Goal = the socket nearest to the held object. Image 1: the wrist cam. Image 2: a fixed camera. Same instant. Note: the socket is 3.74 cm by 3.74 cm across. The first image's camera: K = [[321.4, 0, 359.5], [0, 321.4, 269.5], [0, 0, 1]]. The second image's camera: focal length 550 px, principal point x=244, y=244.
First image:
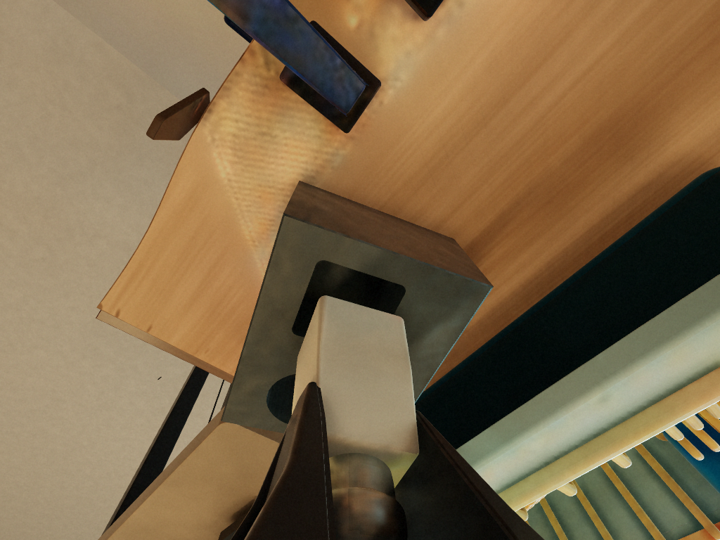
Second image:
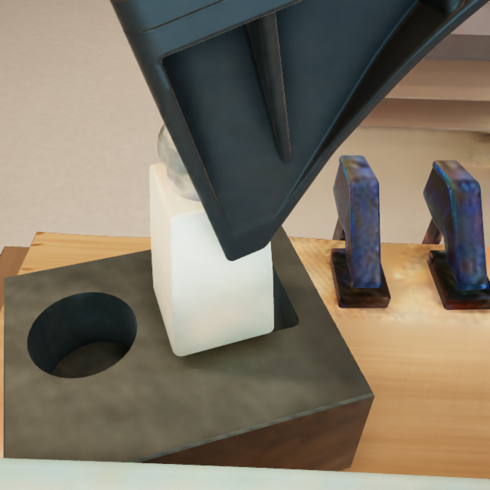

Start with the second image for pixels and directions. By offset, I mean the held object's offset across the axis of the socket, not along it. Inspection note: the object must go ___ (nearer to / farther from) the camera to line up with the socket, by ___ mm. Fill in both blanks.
Farther from, 7 mm
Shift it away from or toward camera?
Away
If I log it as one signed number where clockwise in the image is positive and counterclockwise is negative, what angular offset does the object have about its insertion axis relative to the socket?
-1.6°
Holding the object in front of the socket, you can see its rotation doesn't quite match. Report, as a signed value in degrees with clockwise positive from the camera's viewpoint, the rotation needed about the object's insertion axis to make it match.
+1.6 degrees
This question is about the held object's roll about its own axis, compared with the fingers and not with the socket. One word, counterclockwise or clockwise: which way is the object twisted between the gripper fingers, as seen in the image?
counterclockwise
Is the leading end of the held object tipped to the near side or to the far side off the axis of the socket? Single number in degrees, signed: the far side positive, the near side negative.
-1.1
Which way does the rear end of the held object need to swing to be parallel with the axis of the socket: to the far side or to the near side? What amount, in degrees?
1.1 deg to the near side
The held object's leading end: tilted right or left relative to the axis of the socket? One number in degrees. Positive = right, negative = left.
0.6
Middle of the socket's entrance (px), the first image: x=347, y=311
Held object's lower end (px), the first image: x=349, y=338
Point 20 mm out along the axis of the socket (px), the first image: x=348, y=343
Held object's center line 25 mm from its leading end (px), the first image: x=349, y=385
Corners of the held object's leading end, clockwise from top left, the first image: x=320, y=292, x=405, y=316, x=373, y=378, x=296, y=359
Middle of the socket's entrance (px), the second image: x=236, y=297
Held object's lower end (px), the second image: x=211, y=307
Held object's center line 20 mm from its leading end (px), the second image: x=210, y=267
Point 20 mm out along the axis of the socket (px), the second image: x=237, y=259
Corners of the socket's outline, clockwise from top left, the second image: x=176, y=273, x=267, y=254, x=301, y=324, x=199, y=349
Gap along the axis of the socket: 3 mm
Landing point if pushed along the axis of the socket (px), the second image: x=212, y=313
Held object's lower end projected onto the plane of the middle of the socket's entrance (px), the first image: x=349, y=333
